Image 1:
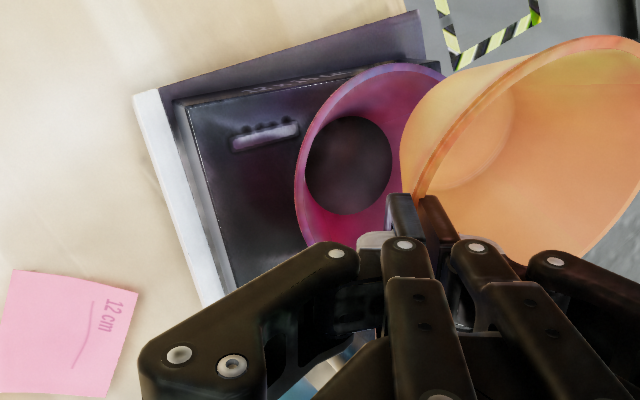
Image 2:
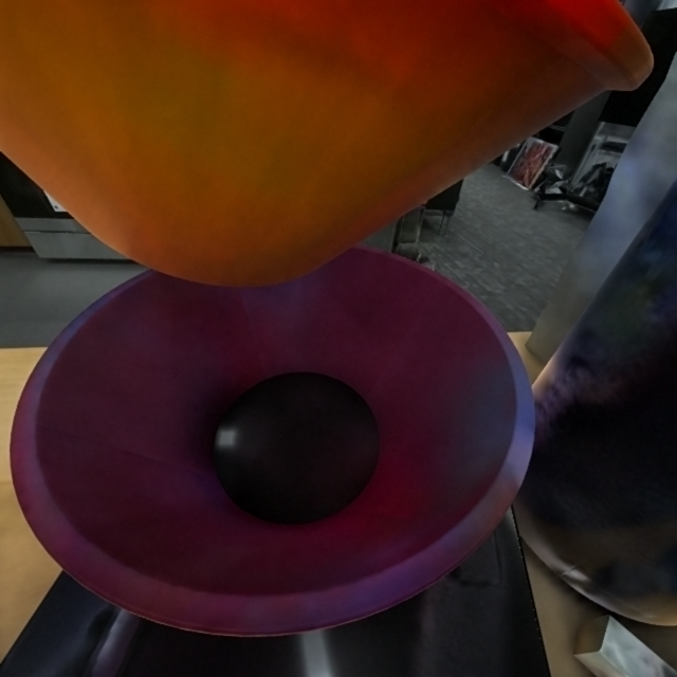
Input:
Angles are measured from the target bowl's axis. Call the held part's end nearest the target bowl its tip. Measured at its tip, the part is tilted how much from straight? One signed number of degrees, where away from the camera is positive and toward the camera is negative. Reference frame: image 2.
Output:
+15°
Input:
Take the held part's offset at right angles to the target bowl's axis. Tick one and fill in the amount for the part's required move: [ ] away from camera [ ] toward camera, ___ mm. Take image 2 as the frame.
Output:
Toward camera, 25.9 mm
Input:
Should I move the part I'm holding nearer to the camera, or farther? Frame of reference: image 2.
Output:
I should move it nearer.
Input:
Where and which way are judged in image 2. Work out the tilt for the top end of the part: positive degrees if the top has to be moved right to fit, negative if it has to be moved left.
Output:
-15°
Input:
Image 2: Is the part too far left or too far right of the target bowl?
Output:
left
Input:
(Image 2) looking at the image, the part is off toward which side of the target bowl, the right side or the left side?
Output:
the left side
